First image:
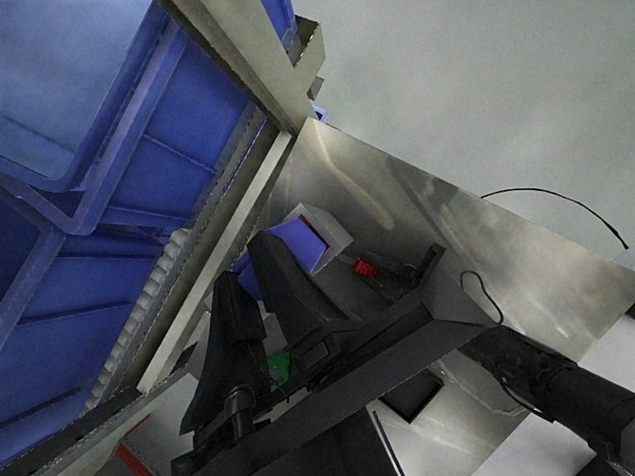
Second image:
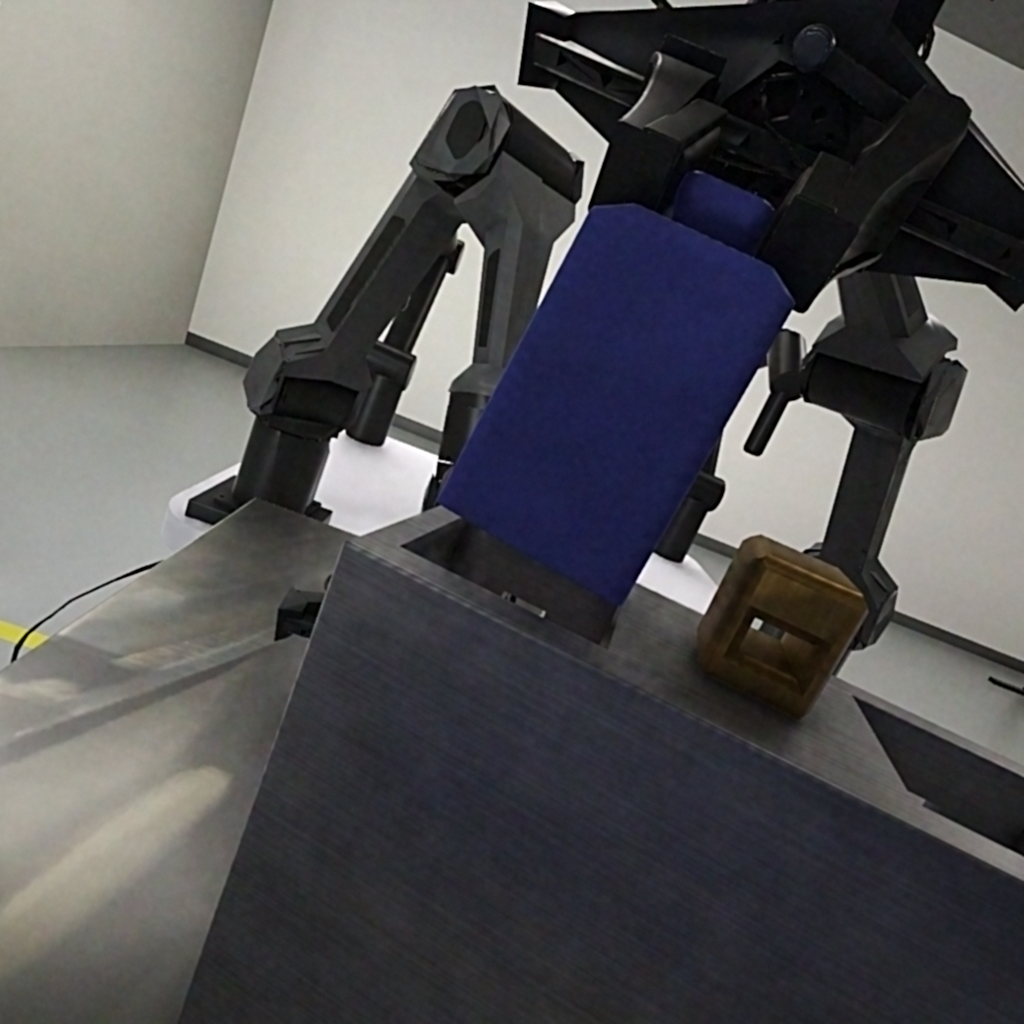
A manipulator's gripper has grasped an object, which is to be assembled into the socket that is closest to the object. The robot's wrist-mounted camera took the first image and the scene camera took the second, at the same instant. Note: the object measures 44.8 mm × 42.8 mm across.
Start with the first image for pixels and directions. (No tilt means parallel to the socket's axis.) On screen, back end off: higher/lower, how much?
Lower, 10°
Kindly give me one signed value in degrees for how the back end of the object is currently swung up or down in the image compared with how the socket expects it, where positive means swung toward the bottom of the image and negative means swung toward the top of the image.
+10°
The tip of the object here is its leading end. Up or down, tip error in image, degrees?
Up 10°
